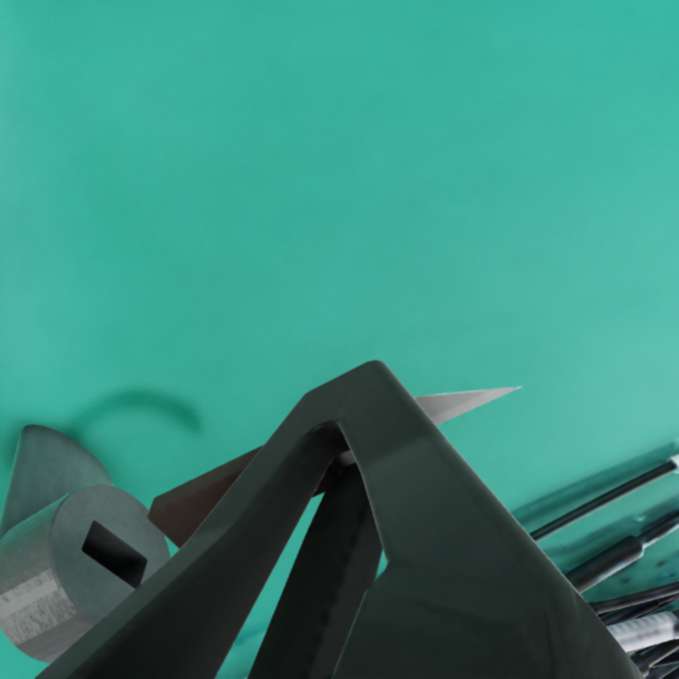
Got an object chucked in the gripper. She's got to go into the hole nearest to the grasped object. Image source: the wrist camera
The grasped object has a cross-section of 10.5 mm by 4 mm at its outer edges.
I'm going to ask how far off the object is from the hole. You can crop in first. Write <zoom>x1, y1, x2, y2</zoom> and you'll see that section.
<zoom>10, 450, 230, 670</zoom>
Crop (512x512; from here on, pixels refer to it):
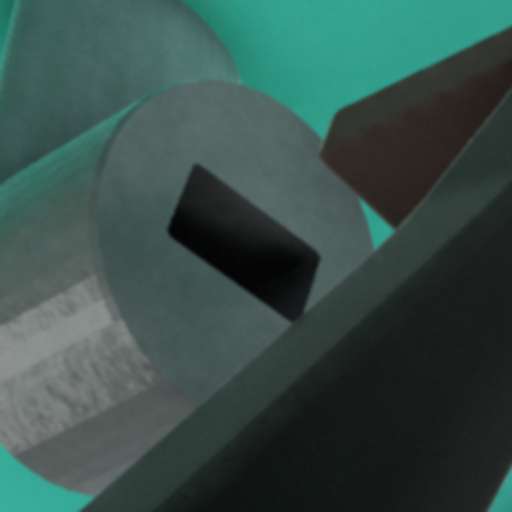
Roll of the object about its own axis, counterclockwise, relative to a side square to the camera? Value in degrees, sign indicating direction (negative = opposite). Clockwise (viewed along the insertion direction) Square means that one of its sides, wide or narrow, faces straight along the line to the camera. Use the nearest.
35
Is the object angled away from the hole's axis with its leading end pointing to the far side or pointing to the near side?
near side
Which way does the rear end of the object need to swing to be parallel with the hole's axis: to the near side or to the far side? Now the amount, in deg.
near side, 3 degrees
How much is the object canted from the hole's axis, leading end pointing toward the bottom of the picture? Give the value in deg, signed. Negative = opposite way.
-2
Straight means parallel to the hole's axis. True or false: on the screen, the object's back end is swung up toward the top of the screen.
False
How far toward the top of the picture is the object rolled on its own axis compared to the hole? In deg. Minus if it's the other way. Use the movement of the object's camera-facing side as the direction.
3
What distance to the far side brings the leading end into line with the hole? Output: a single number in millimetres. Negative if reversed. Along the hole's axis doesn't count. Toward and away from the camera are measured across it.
0.3
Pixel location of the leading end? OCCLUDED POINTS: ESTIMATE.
(362, 181)
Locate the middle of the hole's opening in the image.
(246, 244)
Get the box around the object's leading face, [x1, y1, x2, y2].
[306, 117, 414, 245]
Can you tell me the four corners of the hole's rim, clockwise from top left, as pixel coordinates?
(194, 160), (321, 254), (298, 327), (165, 233)
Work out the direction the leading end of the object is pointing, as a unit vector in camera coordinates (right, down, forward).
[-0.83, 0.43, 0.36]
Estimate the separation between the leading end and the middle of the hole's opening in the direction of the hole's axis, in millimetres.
12.7 mm
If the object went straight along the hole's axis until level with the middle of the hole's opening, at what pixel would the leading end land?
(243, 244)
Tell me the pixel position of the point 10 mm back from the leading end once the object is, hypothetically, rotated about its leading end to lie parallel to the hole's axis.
(462, 128)
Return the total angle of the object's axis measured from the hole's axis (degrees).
4 degrees
